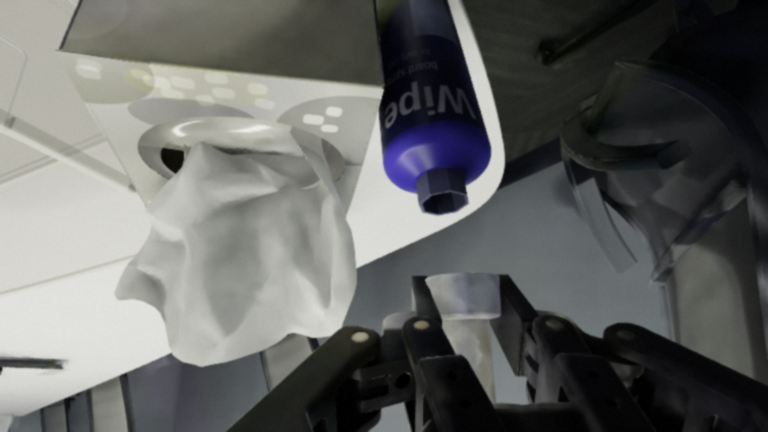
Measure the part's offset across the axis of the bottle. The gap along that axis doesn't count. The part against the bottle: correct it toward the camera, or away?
away

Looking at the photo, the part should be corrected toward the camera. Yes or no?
No

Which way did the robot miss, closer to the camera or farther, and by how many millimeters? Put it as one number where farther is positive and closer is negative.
-5.8 mm

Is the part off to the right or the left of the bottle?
It's off to the right.

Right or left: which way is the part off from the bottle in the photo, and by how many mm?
Right, 2.1 mm

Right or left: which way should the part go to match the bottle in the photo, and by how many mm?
Left, 2.1 mm

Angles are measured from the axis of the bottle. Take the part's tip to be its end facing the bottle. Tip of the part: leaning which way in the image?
Right

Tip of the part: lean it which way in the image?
Left

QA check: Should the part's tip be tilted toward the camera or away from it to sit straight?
The tip should be tilted 10° away from the camera.

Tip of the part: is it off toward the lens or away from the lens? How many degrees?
Toward the lens, 10°
